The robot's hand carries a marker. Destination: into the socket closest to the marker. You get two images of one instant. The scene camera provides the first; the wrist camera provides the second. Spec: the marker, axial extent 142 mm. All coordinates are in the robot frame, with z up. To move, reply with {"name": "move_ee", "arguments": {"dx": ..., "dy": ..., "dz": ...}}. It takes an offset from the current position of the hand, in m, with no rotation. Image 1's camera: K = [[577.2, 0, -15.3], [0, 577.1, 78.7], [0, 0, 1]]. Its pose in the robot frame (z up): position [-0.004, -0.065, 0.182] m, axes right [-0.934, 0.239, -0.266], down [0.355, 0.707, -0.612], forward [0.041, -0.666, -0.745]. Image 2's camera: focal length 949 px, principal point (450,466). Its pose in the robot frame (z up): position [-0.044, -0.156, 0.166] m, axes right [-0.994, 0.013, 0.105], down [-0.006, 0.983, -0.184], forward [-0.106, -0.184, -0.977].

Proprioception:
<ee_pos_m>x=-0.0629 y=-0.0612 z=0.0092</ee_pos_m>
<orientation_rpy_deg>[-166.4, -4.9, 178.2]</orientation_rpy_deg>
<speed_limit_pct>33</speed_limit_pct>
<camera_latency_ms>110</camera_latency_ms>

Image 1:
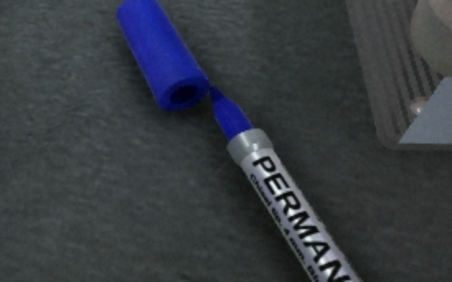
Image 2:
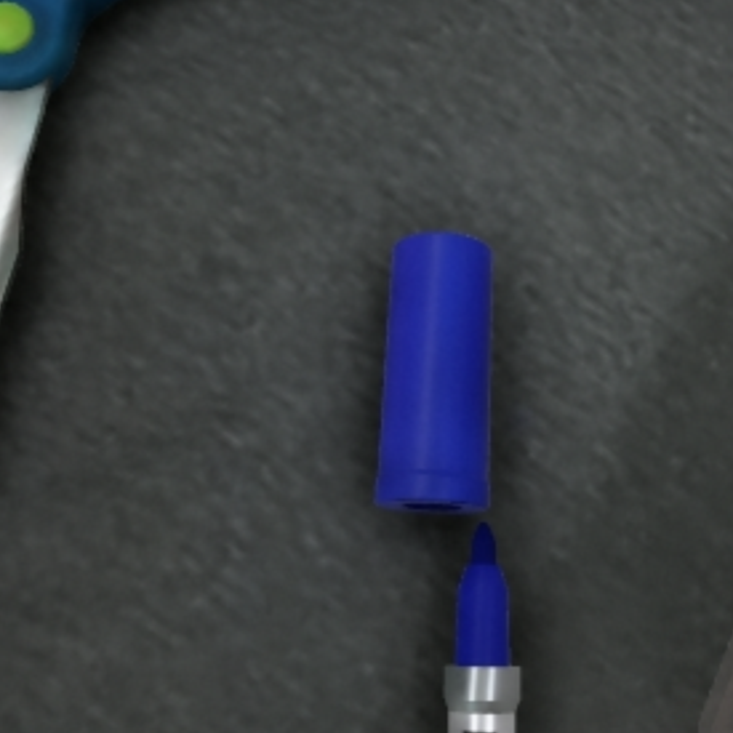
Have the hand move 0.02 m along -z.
{"name": "move_ee", "arguments": {"dx": 0.0000, "dy": 0.0000, "dz": -0.0200}}
